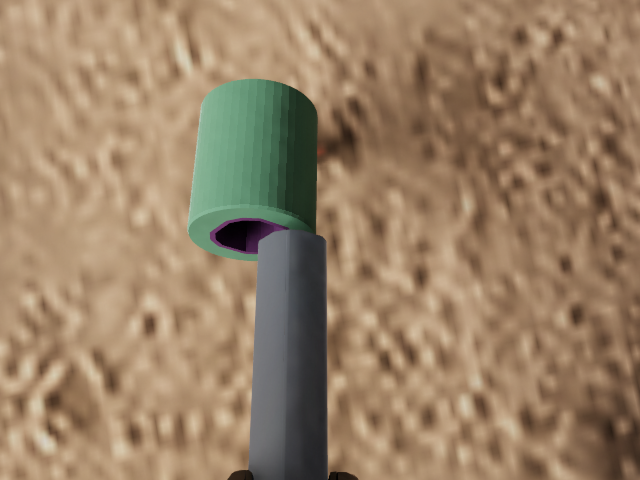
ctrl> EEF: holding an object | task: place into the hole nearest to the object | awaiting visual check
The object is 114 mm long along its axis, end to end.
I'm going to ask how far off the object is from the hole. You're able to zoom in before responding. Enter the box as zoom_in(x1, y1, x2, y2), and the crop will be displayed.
zoom_in(110, 140, 450, 480)
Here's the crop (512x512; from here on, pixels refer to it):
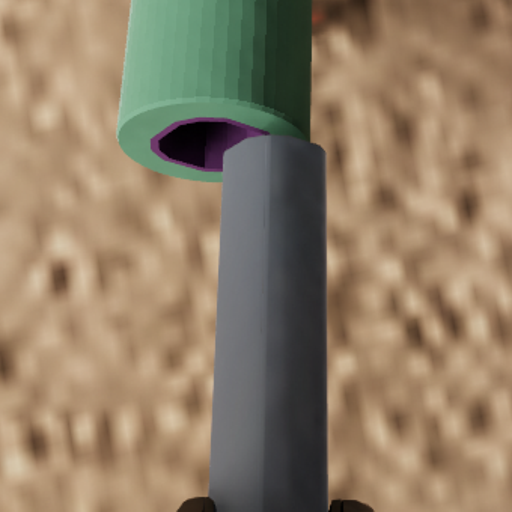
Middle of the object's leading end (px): [274, 156]
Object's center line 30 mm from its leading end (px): [269, 412]
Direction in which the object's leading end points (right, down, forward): [0.00, -0.91, 0.41]
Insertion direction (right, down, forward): [0.01, -0.91, 0.42]
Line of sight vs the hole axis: 65.4°
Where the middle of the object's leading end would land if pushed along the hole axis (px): [275, 130]

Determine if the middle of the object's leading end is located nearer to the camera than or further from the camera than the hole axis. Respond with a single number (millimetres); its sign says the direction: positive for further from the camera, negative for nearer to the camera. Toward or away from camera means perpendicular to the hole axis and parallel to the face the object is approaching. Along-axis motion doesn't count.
-5.5

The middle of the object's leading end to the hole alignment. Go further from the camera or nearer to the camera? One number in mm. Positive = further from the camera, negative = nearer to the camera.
5.5

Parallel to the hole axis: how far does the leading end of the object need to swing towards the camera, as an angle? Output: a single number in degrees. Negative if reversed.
-0.6

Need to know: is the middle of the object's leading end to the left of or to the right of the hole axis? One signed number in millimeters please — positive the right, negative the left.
7.5

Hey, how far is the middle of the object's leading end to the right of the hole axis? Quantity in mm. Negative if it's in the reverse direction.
7.5
